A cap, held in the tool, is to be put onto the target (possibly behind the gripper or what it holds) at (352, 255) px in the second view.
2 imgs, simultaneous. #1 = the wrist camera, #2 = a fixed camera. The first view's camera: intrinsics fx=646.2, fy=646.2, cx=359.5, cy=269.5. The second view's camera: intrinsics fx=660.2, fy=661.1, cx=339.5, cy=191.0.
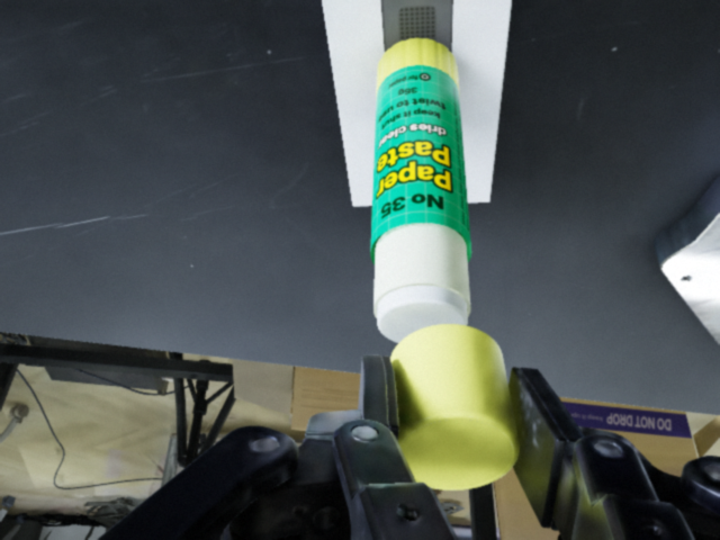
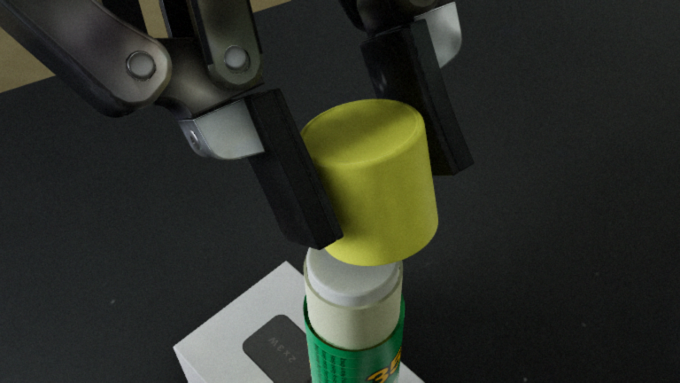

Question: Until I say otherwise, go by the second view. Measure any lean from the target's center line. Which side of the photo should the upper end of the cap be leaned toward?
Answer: The right.
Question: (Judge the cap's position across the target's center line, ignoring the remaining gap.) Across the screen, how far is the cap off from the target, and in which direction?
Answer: 6.7 mm to the right
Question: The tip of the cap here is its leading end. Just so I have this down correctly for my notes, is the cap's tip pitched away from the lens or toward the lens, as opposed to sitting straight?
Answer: Toward
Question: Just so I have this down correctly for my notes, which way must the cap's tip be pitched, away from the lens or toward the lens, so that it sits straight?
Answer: Away
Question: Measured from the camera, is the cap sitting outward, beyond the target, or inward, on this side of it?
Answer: Outward
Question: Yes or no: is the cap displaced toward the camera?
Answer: No
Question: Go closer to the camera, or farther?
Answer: Closer.
